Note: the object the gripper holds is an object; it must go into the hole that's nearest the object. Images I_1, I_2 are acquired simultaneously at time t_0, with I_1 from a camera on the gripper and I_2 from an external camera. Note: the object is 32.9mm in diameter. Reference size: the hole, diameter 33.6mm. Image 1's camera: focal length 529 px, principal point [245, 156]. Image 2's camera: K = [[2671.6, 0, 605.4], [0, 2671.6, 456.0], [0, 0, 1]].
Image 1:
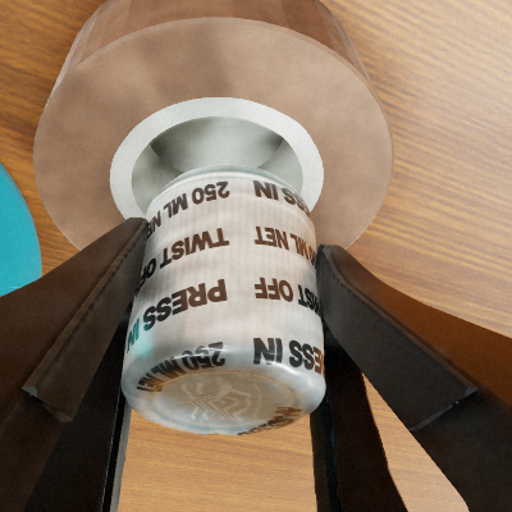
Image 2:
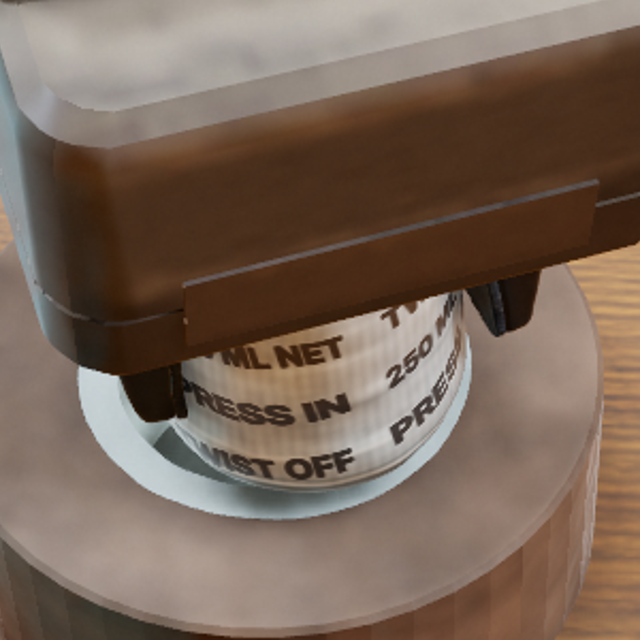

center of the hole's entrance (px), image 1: [217, 186]
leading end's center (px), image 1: [229, 216]
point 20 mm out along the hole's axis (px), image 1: [219, 265]
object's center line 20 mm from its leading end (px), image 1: [226, 305]
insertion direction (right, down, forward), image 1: [-0.06, -0.62, 0.78]
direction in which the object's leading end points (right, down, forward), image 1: [0.00, -0.70, 0.72]
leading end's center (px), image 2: [311, 374]
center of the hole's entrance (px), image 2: [276, 364]
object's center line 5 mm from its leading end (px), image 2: [309, 347]
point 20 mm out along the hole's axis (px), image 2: [266, 235]
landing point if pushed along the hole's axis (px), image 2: [312, 393]
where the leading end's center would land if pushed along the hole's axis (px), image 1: [228, 205]
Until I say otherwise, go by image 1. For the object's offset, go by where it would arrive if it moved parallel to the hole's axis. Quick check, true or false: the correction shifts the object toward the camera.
True
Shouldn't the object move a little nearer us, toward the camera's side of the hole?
Yes
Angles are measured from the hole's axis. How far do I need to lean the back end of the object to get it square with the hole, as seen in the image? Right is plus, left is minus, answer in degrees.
3°
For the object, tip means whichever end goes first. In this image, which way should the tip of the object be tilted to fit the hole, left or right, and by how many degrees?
Left, 3 degrees
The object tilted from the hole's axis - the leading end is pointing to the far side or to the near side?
near side
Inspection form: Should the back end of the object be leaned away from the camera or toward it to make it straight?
The back end should be leaned 6° toward the camera.
